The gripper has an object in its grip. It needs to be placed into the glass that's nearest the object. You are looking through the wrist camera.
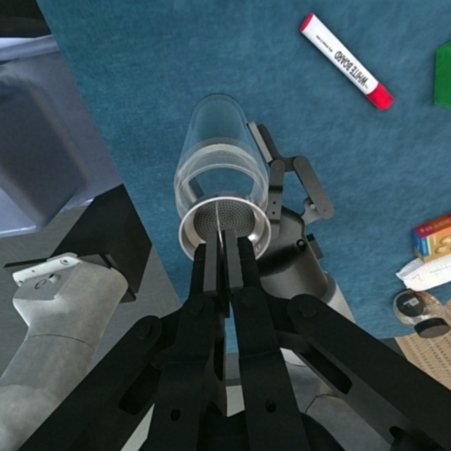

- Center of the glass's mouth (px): [222, 206]
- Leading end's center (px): [224, 222]
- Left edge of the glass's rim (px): [180, 208]
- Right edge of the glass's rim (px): [263, 203]
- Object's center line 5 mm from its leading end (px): [224, 227]
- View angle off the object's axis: 35°
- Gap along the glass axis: 18.7 mm
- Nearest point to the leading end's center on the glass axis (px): [223, 223]
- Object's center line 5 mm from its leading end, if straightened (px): [224, 228]
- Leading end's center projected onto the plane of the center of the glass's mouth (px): [223, 205]

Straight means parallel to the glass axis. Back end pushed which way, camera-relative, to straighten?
Away from the camera.

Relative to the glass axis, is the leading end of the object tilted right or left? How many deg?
0°
